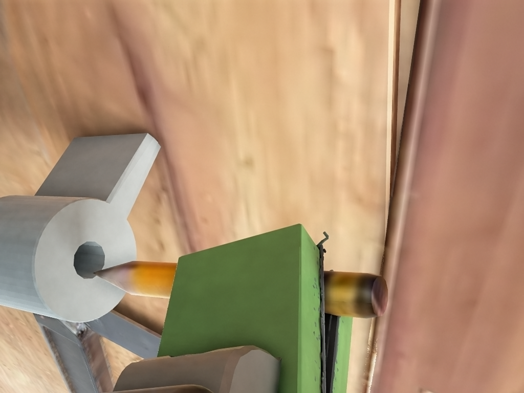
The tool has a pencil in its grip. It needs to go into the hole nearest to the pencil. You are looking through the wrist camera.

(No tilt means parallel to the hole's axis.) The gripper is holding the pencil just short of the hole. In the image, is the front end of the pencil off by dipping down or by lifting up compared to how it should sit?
down

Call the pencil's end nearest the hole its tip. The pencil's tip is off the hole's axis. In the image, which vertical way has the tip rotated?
Down

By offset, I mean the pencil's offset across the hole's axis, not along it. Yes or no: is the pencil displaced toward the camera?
Yes

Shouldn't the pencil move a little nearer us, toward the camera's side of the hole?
No

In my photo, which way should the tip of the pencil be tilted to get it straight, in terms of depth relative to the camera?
Away from the camera

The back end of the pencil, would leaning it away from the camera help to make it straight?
No
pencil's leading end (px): [92, 273]
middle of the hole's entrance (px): [89, 260]
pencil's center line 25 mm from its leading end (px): [176, 279]
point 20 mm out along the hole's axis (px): [149, 268]
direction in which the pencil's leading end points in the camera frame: [-0.82, 0.02, 0.57]
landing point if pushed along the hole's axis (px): [80, 271]
